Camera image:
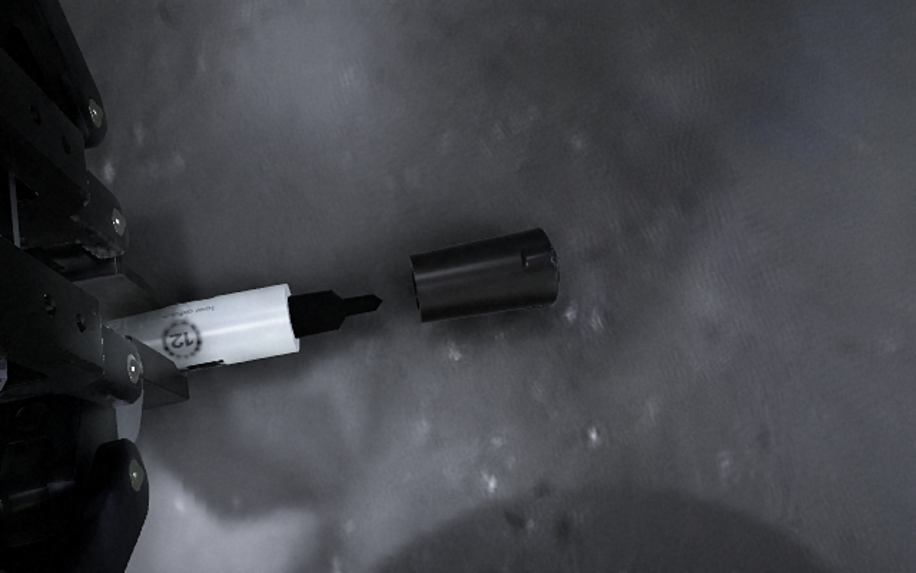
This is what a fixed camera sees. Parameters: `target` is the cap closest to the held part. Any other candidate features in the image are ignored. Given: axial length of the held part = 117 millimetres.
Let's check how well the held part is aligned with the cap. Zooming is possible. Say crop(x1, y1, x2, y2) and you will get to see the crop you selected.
crop(260, 190, 500, 430)
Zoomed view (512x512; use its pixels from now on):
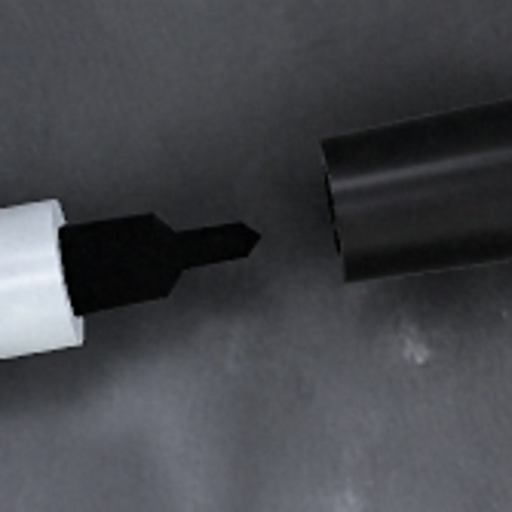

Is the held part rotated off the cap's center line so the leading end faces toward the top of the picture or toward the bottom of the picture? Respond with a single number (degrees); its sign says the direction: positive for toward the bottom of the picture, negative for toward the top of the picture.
0

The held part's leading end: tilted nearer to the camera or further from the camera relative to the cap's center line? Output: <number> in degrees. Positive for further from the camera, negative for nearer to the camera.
1

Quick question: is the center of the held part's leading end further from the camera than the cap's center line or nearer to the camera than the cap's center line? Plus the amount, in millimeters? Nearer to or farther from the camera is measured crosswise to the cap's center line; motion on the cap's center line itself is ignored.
Hard to tell from this view: probably between 4.0 mm nearer and 25.0 mm further. I'd look again from closer, or from another side.
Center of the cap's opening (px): [332, 211]
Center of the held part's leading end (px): [262, 235]
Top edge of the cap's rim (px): [323, 163]
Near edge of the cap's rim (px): [334, 211]
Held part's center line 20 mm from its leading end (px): [77, 269]
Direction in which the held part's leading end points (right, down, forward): [0.98, -0.18, 0.11]
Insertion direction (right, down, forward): [0.98, -0.18, 0.10]
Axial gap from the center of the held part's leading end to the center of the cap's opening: 7.8 mm
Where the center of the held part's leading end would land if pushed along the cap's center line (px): [333, 222]
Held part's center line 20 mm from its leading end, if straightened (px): [78, 269]
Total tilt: 1 degree
